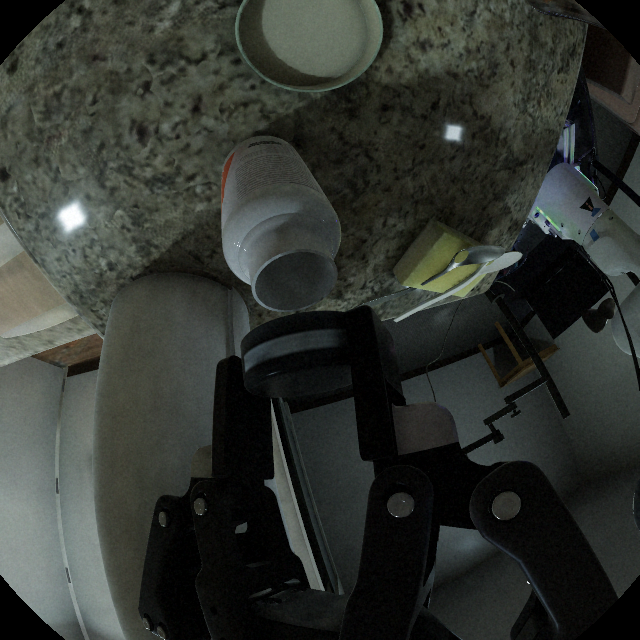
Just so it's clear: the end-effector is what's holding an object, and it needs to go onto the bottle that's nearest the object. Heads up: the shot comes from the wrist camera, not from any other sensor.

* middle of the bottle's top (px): (295, 283)
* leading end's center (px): (304, 340)
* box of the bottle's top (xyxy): [251, 249, 337, 312]
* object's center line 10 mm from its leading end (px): (309, 370)
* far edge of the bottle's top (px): (302, 309)
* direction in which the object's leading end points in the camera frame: [-0.18, -0.89, 0.41]
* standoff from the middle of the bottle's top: 23 mm
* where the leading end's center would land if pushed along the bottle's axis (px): (289, 288)
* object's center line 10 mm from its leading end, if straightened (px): (312, 367)
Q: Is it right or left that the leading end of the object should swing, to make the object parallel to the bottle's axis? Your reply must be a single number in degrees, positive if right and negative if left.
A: -6
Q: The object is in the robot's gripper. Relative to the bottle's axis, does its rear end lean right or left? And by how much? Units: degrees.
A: 6° left
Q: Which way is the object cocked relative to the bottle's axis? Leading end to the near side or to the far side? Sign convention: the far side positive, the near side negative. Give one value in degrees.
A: -10
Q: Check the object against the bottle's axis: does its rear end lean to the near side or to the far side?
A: far side
